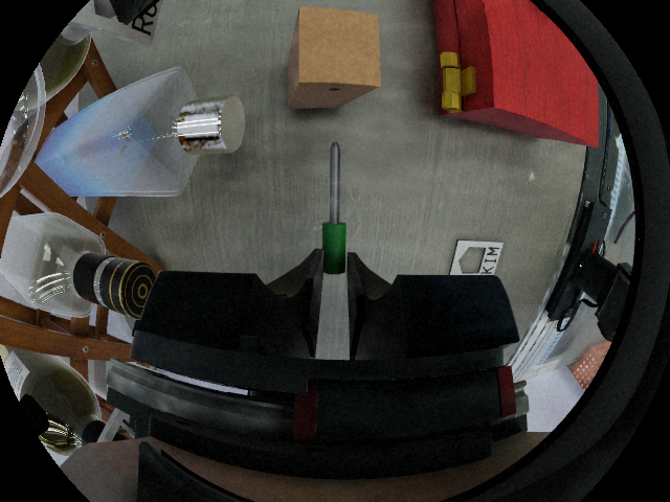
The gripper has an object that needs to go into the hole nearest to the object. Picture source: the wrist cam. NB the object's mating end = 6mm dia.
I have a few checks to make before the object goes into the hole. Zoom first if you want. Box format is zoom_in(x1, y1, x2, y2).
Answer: zoom_in(240, 30, 400, 190)
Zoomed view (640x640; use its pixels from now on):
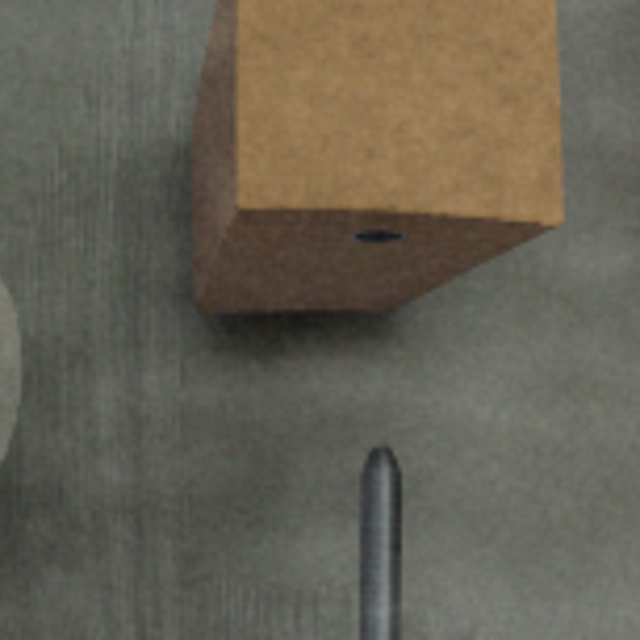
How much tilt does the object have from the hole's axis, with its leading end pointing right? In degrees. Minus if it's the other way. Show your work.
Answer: Leading end at (381, 447)
20 mm back along its center line: (380, 580)
If it were straight, that would be at (383, 580)
The difference has a component of 3.3 px left
At about 6.8 px/mm, that's 3.3 / 6.8 = 0.5 mm
Its rear end leans asin(0.5 / 20) = 1° that way, so its leading end points right
Answer: 1
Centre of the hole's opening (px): (378, 236)
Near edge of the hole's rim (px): (378, 231)
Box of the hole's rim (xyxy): [354, 231, 403, 241]
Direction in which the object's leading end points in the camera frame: [0.01, -0.97, -0.25]
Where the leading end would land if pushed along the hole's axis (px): (378, 237)
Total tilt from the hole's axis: 11°
